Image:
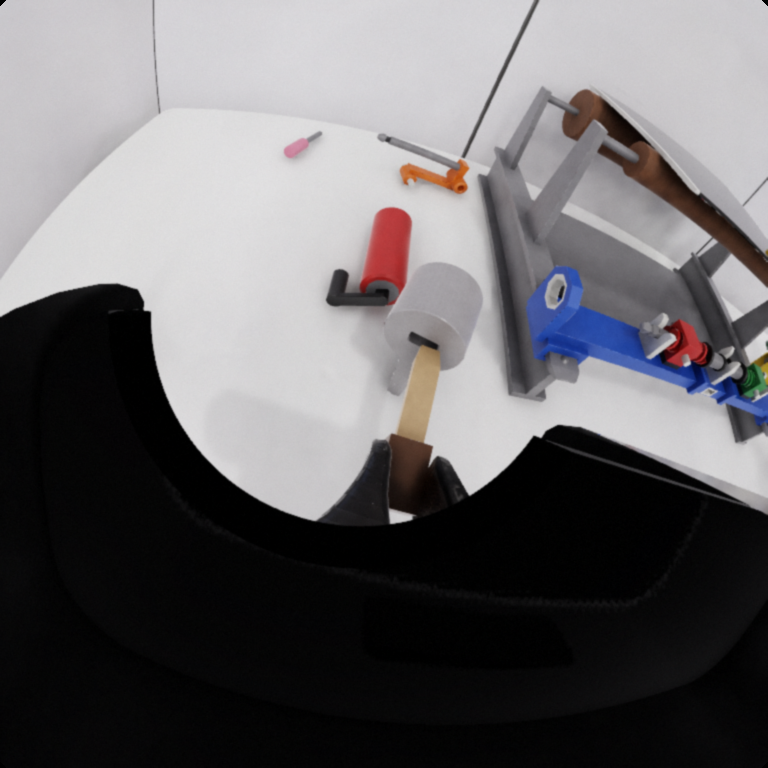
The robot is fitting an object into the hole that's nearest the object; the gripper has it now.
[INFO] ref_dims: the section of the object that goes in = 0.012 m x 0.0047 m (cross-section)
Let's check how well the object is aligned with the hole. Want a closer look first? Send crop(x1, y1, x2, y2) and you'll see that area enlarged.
crop(360, 310, 510, 460)
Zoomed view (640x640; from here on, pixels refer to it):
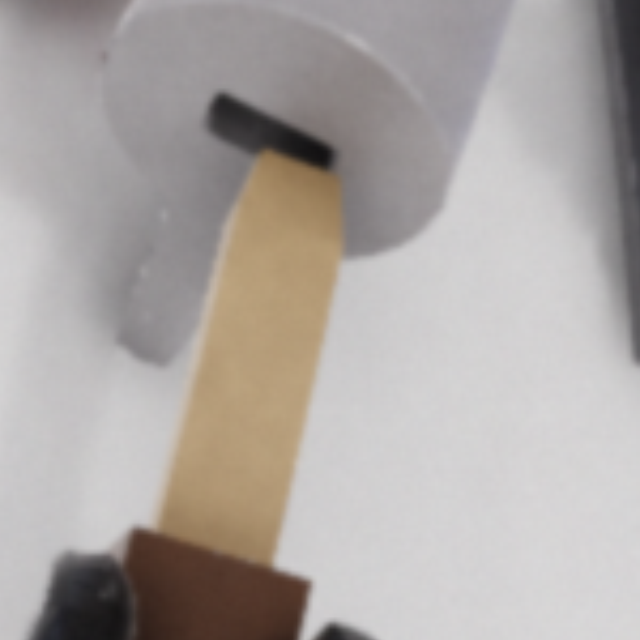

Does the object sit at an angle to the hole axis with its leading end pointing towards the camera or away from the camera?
towards

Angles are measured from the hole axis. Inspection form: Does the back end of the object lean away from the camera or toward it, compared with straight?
The back end leans 7° away from the camera.

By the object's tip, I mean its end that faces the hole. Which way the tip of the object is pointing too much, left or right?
It points too much to the left.

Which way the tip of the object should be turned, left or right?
It should be turned to the right.

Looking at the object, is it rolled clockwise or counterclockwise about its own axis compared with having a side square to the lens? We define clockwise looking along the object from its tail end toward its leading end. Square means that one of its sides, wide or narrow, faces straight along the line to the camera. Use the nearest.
clockwise
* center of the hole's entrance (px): [269, 140]
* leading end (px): [300, 164]
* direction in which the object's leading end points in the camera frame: [0.25, -0.88, 0.40]
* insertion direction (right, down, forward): [0.38, -0.78, 0.50]
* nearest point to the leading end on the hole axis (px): [265, 148]
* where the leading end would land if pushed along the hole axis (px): [303, 155]
